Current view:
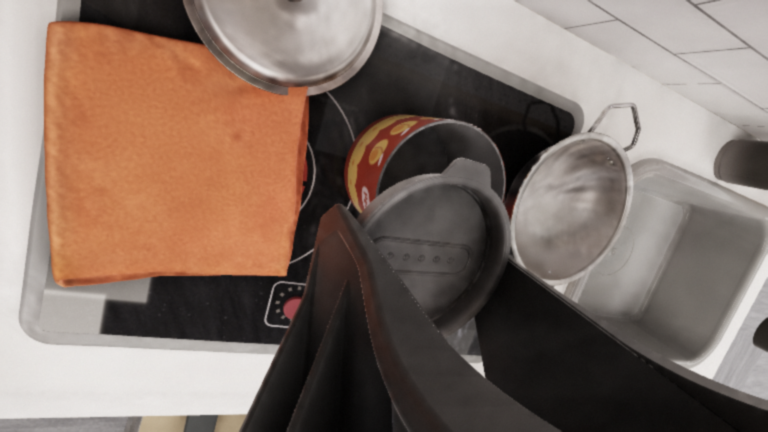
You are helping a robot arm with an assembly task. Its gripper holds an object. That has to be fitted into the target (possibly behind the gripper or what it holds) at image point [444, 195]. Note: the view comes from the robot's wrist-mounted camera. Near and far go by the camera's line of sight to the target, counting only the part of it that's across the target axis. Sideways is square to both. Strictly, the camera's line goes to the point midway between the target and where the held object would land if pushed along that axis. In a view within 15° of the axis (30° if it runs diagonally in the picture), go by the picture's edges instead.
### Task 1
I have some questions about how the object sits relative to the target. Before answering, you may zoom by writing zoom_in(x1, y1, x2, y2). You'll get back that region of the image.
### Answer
zoom_in(200, 32, 600, 432)
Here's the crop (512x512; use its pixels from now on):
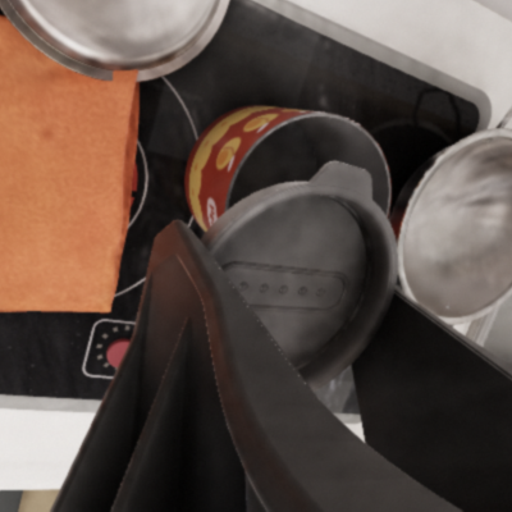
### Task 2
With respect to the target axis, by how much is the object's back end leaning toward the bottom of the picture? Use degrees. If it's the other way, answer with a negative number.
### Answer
1.4
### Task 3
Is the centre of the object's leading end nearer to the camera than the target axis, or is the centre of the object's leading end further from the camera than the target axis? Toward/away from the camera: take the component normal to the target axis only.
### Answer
Nearer
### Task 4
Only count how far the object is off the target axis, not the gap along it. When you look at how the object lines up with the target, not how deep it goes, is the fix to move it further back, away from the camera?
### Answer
Yes
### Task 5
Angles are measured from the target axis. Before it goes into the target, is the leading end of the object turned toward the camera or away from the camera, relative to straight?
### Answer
toward
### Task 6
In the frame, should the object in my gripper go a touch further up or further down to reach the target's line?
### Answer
up
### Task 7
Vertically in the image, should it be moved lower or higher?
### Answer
Higher
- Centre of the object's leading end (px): (281, 286)
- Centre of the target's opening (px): (313, 208)
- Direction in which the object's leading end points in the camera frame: [-0.42, -0.37, 0.83]
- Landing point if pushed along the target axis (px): (241, 250)
